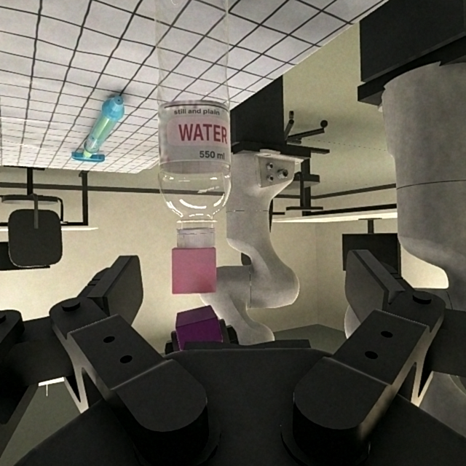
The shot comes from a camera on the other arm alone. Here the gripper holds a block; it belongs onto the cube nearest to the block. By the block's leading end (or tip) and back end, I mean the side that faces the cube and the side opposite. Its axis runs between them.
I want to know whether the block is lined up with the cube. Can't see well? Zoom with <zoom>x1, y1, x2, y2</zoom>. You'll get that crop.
<zoom>150, 270, 250, 370</zoom>
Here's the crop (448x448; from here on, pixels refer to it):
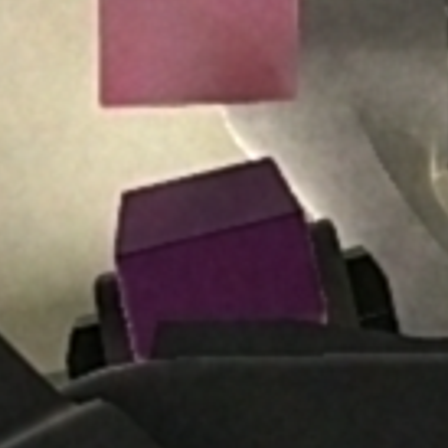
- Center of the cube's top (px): [198, 91]
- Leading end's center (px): [202, 199]
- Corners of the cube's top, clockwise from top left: [106, 80], [286, 73], [300, 103], [95, 112]
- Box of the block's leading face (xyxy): [112, 153, 304, 257]
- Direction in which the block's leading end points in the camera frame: [-0.21, -0.98, 0.02]
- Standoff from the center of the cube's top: 19 mm
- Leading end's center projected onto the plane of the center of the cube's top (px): [199, 91]
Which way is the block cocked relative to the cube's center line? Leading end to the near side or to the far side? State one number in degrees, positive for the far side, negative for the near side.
+2
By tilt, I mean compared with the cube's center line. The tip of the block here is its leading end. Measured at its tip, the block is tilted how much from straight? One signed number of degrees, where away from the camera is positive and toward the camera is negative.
+2°
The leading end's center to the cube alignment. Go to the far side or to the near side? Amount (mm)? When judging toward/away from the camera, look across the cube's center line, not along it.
Unclear from this view: probably between 13 mm to the near side and 4 mm to the far side. I'd look again from closer, or from another side.
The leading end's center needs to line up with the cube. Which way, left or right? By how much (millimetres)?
0 mm
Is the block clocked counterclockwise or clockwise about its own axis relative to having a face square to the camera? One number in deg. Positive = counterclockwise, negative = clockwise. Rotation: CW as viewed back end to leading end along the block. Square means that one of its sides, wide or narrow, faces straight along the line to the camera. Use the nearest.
0
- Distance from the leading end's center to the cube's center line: 0 mm
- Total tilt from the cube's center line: 11°
